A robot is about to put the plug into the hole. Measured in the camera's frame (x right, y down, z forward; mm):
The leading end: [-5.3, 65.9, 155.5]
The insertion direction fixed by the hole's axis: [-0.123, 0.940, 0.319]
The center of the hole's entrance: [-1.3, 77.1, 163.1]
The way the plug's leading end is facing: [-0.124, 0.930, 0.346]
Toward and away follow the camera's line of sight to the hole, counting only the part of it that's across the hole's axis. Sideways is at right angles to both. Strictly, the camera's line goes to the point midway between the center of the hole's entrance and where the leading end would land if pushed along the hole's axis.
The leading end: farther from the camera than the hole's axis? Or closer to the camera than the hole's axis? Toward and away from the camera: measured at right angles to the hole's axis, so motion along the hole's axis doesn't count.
closer
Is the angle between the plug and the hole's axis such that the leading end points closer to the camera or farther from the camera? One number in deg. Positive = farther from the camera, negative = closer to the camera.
1.6
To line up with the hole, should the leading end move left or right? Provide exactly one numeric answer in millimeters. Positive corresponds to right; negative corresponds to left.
5.2
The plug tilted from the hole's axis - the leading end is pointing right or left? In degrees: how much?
0.2 degrees left
